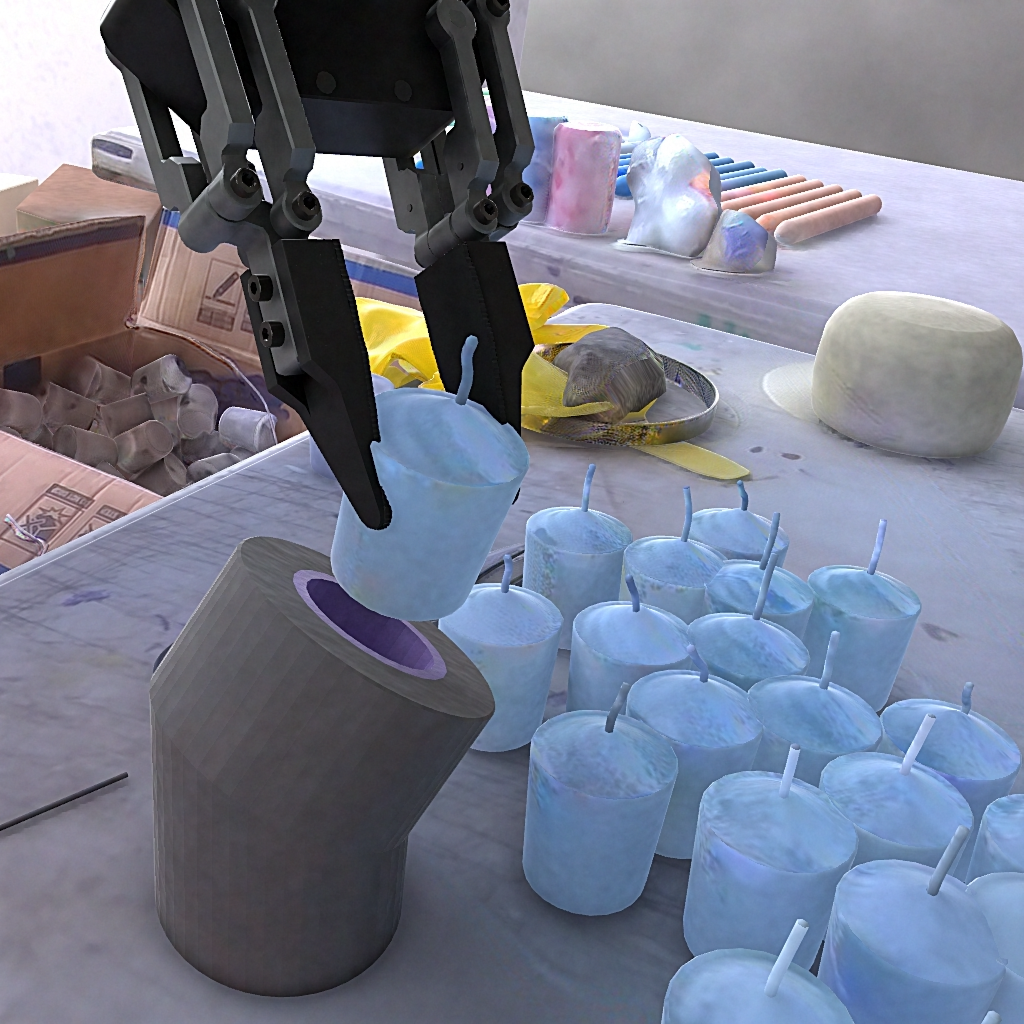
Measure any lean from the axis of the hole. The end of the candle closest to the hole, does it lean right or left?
It leans right.

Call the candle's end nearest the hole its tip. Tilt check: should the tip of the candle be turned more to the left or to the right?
left

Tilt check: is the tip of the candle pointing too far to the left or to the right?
right

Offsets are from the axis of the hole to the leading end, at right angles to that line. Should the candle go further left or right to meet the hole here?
right

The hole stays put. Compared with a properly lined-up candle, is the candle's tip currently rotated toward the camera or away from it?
The tip is rotated 25.6° away from the camera.

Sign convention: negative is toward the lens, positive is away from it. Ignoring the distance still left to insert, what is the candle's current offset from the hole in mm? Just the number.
-2

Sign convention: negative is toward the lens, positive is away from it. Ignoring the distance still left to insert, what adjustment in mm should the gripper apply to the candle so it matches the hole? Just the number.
2
